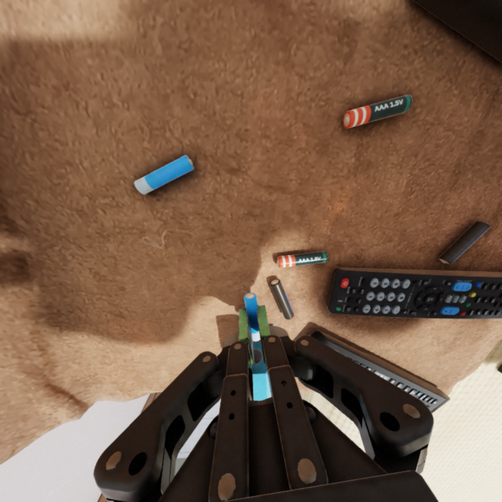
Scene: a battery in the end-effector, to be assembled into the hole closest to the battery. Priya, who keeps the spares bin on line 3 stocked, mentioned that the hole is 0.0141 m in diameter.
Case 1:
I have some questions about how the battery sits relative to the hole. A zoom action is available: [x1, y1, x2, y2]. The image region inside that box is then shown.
[200, 290, 300, 390]
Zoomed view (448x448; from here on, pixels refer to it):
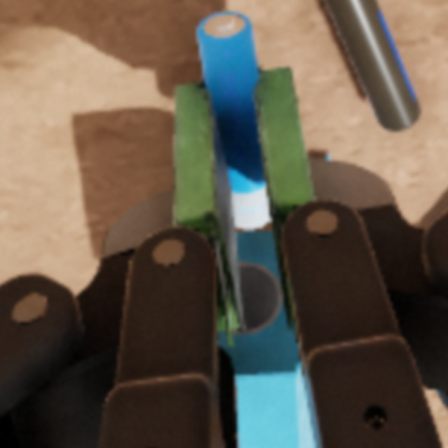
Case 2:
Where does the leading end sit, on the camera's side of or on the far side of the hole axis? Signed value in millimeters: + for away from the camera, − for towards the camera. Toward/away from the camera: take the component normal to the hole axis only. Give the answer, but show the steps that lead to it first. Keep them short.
Leading end at [251, 210], hole at [242, 296]
Gap along the axis ≈ 10.8 mm
Pushed straight in, it lands at [254, 251]
Its miss has a component of 44.5 px away from the camera
Scale that way ≈ 4.33 px/mm
Offset = 44.5 / 4.33 = 10.3 mm
Answer: 10.3
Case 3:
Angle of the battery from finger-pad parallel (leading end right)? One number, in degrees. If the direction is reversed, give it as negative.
-1
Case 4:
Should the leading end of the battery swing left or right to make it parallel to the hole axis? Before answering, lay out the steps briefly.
Leading end at [251, 210]
30 mm back along its center line: [232, 85]
If it were straight, that would be at [243, 87]
The difference has a component of 10.4 px left
At about 5.26 px/mm, that's 10.4 / 5.26 = 2.0 mm
Its back end leans asin(2.0 / 30) = 4° that way, so its leading end points right
Answer: left
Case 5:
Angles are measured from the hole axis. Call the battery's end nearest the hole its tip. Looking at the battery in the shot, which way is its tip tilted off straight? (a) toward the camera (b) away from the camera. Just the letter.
a
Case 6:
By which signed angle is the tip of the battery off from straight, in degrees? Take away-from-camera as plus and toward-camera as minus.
-2°
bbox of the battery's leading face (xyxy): [226, 190, 276, 231]
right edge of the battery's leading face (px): [276, 207]
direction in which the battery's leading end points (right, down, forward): [0.13, 0.94, 0.30]
